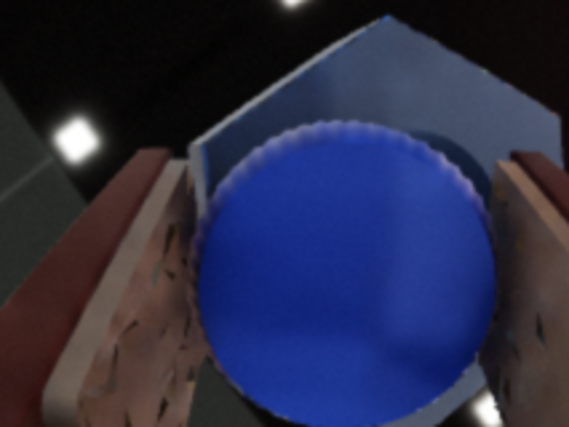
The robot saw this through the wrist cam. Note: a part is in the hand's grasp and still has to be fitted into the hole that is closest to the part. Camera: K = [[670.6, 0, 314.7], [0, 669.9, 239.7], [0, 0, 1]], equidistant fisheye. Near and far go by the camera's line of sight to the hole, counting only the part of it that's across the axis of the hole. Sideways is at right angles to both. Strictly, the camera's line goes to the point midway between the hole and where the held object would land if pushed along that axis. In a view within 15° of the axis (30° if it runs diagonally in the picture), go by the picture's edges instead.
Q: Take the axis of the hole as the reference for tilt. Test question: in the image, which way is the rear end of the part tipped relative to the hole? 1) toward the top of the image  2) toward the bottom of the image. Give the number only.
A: 2
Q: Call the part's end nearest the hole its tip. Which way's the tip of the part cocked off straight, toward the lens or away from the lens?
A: Away
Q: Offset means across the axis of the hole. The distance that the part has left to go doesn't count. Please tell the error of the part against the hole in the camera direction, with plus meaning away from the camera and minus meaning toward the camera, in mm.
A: -14.5 mm
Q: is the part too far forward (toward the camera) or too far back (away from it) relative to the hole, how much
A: too far forward, 14.5 mm
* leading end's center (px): [338, 255]
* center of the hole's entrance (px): [408, 238]
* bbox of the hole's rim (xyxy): [303, 129, 502, 342]
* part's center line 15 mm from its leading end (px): [348, 291]
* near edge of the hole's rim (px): [310, 198]
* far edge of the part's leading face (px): [457, 305]
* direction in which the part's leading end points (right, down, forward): [-0.02, -0.20, 0.98]
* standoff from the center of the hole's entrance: 16.7 mm
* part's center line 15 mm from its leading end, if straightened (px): [385, 279]
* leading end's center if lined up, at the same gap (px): [461, 255]
